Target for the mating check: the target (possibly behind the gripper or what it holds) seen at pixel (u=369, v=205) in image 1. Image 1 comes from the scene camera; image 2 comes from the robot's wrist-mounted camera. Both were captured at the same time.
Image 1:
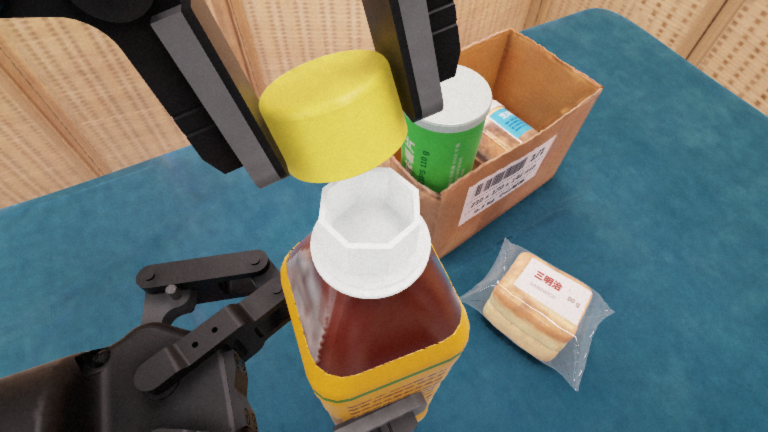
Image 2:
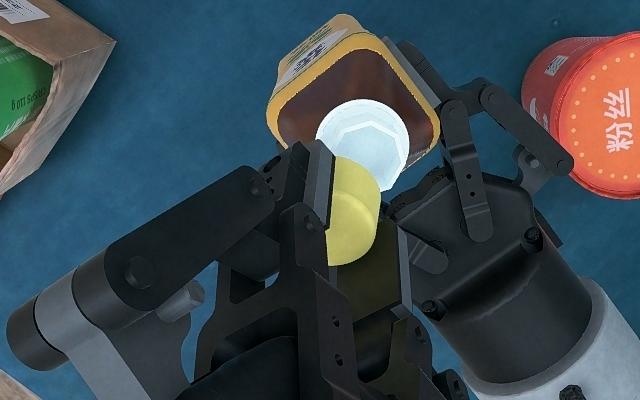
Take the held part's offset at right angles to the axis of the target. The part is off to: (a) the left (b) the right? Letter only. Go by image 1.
a

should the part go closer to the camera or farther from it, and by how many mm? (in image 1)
closer to the camera, 14.1 mm

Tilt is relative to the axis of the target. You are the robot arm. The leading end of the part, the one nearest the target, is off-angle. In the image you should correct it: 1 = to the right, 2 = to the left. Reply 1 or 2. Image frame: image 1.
2

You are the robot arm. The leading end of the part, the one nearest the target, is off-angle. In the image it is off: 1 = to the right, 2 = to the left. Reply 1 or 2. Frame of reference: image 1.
1

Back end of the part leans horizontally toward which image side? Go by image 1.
Left

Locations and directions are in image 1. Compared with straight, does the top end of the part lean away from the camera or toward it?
away
